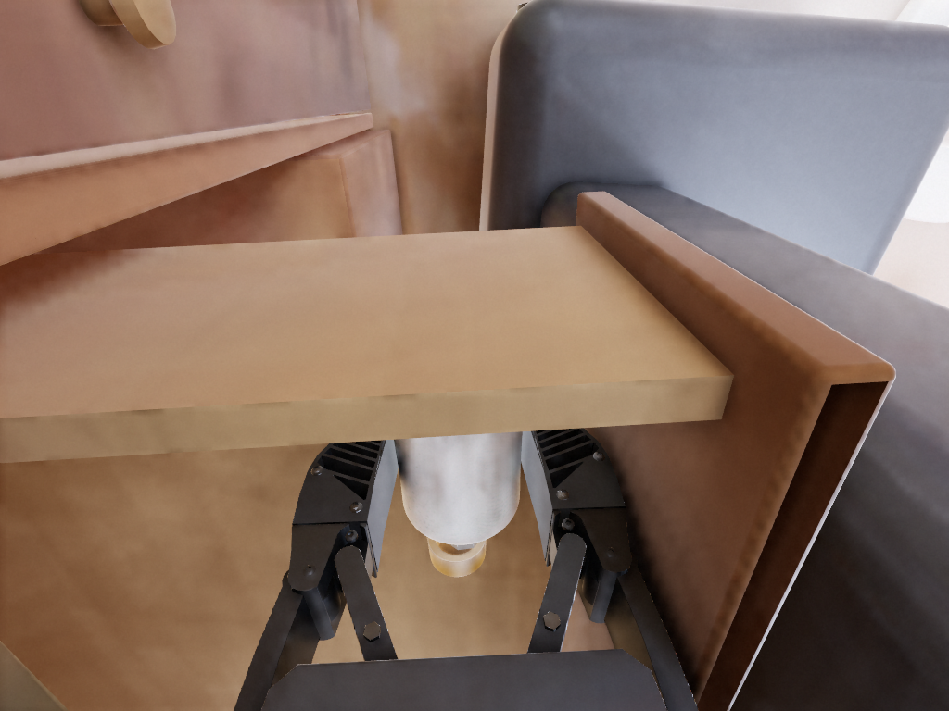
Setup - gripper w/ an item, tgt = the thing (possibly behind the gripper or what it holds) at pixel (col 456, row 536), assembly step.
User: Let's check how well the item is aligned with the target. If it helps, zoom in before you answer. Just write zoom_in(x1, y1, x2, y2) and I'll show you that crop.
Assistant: zoom_in(370, 420, 530, 580)
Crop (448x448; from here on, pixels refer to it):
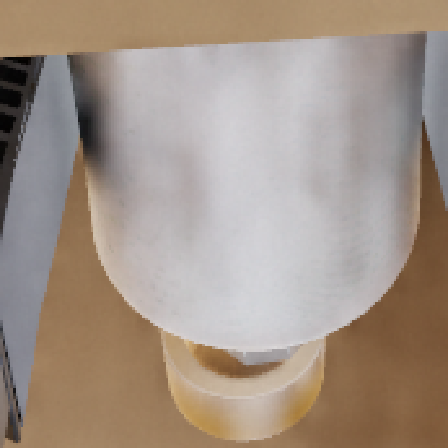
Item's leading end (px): [262, 318]
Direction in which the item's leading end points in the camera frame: [0.02, 0.87, 0.50]
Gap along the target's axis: 0.14 cm
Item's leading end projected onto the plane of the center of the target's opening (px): [262, 323]
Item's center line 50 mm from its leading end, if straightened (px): [248, 84]
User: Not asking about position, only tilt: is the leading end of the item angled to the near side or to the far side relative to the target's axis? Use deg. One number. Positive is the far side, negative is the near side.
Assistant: 0
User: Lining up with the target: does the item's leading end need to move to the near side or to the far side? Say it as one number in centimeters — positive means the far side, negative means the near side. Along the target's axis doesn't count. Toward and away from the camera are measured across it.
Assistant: -0.02
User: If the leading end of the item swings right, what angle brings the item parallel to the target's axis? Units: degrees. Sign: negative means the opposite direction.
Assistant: 0
